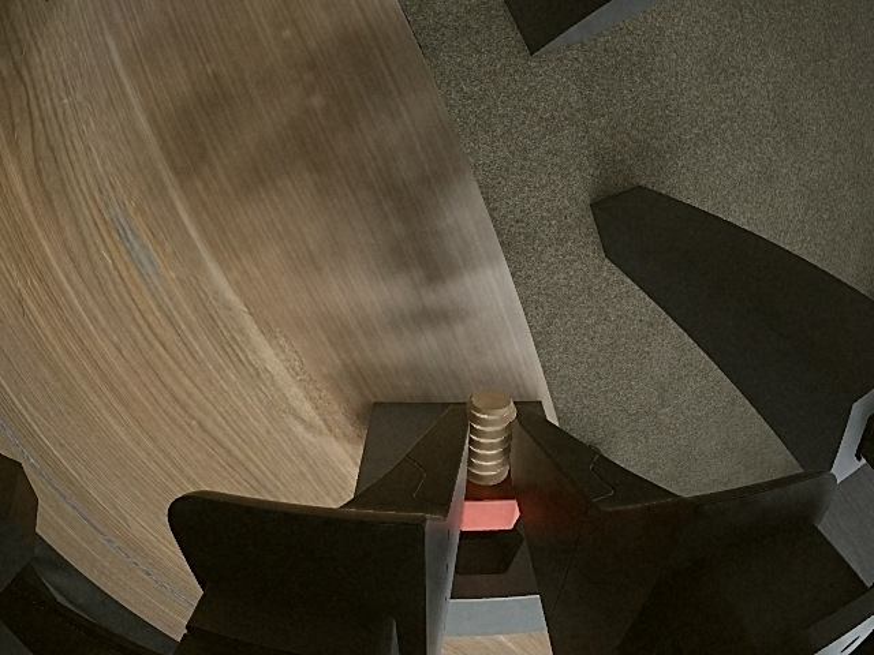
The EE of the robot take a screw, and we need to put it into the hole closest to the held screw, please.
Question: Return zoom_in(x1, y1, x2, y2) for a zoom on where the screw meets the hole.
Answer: zoom_in(320, 340, 600, 620)
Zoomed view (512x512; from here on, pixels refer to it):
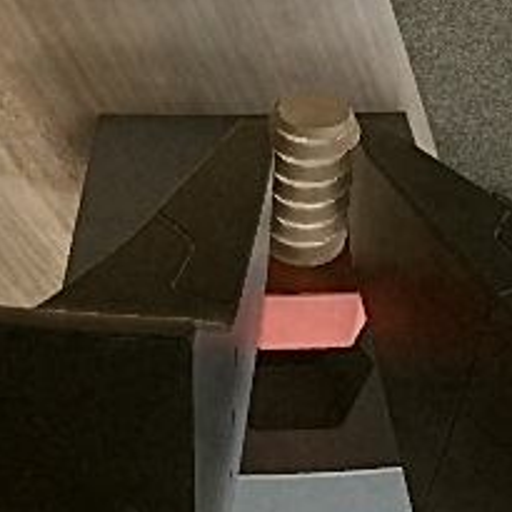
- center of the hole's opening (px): (292, 367)
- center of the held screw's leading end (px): (298, 293)
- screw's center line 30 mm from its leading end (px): (313, 140)
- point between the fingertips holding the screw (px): (298, 153)
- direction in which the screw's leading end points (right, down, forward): [-0.01, 0.93, 0.37]
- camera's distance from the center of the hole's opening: 14.4 cm
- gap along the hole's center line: 26 mm
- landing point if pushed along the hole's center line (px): (288, 376)
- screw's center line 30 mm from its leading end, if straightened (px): (311, 154)

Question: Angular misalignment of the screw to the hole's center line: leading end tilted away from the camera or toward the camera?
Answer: toward

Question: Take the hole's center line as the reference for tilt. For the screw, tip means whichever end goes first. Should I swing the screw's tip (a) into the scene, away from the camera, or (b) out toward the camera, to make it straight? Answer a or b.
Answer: a

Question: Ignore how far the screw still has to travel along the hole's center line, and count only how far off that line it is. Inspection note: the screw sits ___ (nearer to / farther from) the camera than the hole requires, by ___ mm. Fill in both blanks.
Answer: Nearer to, 2 mm

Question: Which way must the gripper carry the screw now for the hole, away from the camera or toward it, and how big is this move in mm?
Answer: Away from the camera, 2 mm.
